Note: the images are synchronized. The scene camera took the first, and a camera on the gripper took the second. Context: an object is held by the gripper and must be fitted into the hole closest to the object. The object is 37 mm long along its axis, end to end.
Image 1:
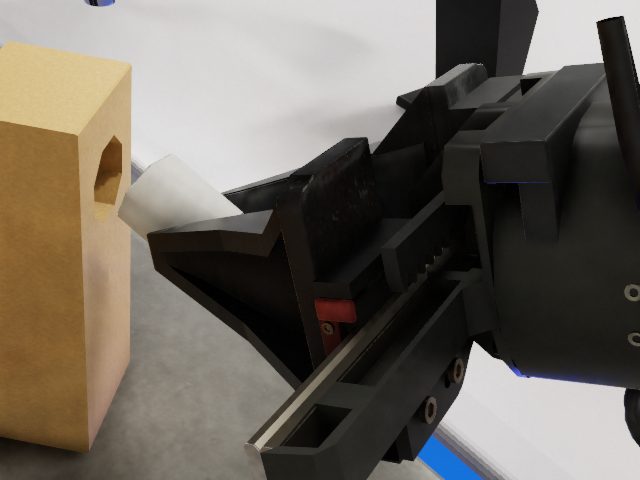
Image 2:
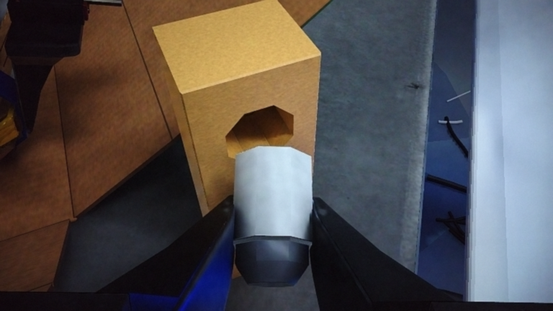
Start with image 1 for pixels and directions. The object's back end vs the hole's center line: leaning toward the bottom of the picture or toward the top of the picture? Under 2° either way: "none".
Down
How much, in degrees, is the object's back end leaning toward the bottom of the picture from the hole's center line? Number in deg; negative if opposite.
29
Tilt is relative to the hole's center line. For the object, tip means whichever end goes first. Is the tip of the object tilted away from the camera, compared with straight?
Yes
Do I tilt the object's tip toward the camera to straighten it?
Yes.
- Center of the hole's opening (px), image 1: (108, 179)
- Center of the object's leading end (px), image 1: (148, 187)
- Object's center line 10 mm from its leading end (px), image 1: (175, 210)
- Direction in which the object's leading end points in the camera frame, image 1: [-0.76, -0.63, 0.15]
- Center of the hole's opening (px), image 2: (260, 136)
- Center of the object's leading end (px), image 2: (273, 159)
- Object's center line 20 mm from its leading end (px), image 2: (272, 224)
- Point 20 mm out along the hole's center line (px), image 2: (286, 180)
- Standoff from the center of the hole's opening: 11.1 mm
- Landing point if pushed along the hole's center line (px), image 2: (259, 135)
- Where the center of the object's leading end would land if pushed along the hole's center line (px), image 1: (108, 179)
